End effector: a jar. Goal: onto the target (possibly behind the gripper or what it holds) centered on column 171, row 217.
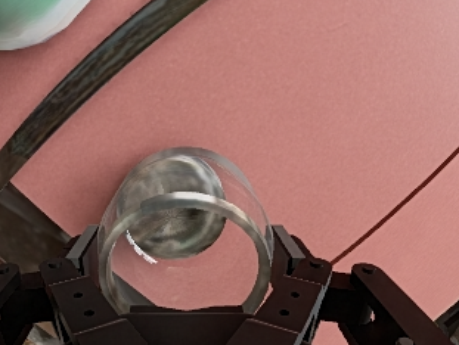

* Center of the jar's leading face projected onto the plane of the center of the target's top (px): (185, 199)
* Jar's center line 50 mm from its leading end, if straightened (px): (188, 268)
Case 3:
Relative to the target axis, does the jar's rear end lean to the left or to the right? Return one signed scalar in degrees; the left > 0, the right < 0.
2
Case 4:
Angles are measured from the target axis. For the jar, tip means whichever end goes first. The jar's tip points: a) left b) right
b
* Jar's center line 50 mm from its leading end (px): (184, 263)
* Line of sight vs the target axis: 27 deg
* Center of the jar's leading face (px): (186, 214)
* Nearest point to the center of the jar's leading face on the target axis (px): (170, 233)
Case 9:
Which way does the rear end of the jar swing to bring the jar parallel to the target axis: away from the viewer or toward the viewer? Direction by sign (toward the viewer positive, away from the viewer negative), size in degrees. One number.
-3
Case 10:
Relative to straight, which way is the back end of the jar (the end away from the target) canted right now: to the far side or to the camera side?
Camera side
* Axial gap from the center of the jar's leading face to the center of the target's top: 0.020 m
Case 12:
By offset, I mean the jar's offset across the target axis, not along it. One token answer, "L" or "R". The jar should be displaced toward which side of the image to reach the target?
L
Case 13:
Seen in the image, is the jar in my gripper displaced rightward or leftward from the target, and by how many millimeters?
Rightward, 8 mm
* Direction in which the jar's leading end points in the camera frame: [0.01, -0.38, 0.92]
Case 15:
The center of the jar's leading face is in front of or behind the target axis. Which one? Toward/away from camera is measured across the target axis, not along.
In front
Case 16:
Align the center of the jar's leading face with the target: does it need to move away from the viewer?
Yes
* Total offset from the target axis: 0.015 m
